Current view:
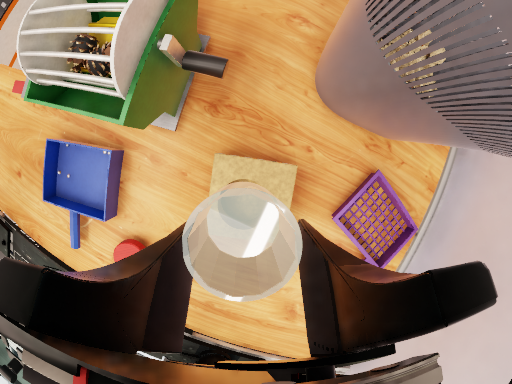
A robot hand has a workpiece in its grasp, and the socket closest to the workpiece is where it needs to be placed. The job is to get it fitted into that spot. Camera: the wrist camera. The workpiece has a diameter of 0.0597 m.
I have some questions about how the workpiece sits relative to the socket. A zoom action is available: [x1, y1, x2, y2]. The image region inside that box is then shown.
[160, 90, 340, 270]
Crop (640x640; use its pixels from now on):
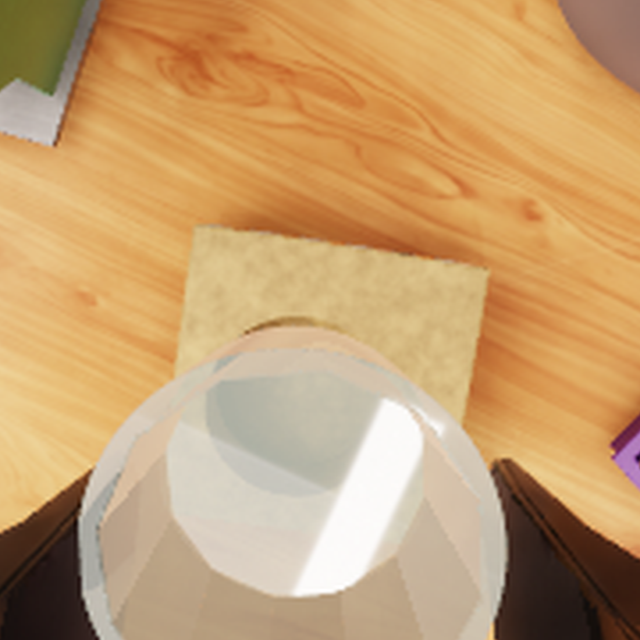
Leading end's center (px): (295, 466)
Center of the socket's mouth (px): (296, 408)
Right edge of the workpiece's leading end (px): (435, 463)
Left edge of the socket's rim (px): (204, 409)
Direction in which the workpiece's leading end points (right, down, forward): [-0.04, -0.09, 1.00]
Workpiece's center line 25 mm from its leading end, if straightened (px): (296, 504)
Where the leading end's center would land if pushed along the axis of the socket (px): (295, 375)
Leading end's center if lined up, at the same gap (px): (298, 516)
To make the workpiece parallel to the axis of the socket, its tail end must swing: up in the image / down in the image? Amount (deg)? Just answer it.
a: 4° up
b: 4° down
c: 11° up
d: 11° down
b
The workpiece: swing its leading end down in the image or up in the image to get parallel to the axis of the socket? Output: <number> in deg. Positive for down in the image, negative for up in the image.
-4
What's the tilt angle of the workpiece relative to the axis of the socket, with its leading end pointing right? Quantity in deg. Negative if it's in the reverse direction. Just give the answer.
1
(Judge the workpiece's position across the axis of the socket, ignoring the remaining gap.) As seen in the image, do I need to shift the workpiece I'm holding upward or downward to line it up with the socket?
downward
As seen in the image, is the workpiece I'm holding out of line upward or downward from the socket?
upward
